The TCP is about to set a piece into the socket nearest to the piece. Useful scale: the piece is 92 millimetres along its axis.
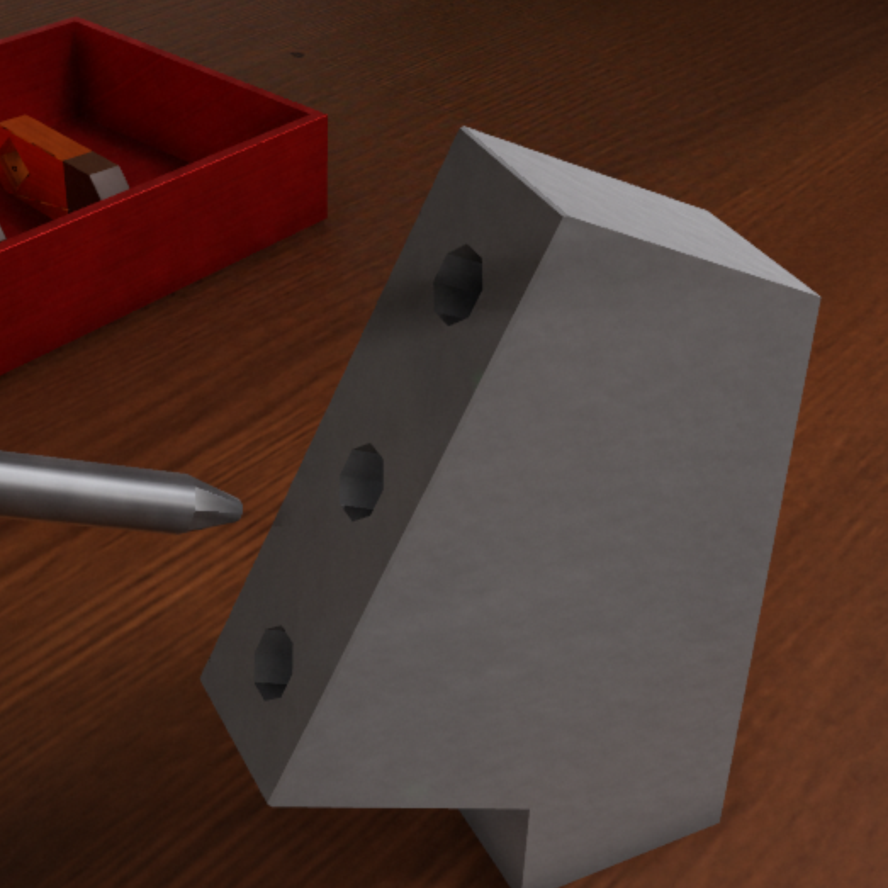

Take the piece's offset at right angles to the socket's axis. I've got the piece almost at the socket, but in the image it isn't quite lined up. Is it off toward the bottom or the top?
bottom

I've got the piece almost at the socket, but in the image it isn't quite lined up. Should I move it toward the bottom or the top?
top

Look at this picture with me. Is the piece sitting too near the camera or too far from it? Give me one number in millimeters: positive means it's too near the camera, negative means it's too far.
-5.3 mm

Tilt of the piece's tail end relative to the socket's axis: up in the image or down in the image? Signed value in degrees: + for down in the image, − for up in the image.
1
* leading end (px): (238,510)
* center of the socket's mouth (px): (361,482)
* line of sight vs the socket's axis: 56 degrees
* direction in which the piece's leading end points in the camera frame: [0.76, 0.13, 0.64]
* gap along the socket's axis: 12.7 mm
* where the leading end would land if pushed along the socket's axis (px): (330,523)
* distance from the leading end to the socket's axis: 7.6 mm
